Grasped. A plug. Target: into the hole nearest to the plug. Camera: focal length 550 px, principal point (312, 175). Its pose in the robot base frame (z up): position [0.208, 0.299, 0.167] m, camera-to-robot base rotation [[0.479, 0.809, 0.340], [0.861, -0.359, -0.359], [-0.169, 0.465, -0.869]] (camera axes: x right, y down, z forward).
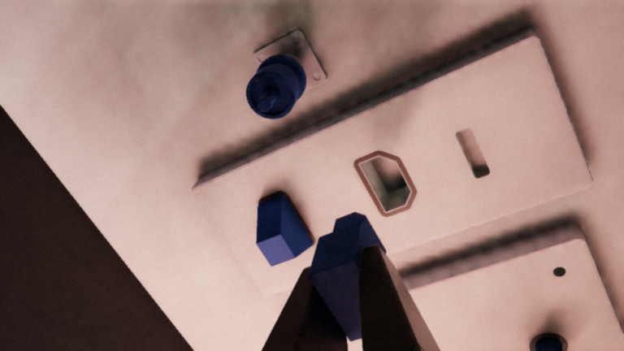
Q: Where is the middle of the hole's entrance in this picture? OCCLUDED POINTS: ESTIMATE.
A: (387, 182)
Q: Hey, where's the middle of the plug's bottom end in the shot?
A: (362, 238)
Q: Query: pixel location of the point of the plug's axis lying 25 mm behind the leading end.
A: (352, 299)
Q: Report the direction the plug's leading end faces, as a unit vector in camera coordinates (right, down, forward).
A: [0.18, -0.48, 0.86]
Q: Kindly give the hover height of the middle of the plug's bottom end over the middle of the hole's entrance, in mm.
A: 27.5 mm
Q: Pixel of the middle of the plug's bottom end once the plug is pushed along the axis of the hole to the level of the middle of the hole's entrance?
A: (370, 188)
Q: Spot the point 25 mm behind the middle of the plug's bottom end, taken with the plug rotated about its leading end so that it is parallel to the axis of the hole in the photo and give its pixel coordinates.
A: (353, 298)
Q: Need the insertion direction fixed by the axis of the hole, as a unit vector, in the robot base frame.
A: [0.00, 0.00, -1.00]
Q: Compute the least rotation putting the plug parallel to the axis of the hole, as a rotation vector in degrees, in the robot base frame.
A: [-1, -1, 0]
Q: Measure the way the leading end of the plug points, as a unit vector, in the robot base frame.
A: [-0.01, 0.01, -1.00]
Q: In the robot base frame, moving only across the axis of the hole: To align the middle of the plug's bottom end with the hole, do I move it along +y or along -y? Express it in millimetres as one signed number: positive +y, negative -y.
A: 5.9
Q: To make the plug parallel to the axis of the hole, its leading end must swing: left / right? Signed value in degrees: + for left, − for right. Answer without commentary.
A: 0
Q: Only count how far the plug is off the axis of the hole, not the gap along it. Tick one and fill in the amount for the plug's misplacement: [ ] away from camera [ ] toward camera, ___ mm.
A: Away from camera, 2.9 mm
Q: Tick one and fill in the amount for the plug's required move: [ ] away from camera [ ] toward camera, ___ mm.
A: Toward camera, 2.9 mm
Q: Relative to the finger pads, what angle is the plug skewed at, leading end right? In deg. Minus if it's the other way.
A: 0
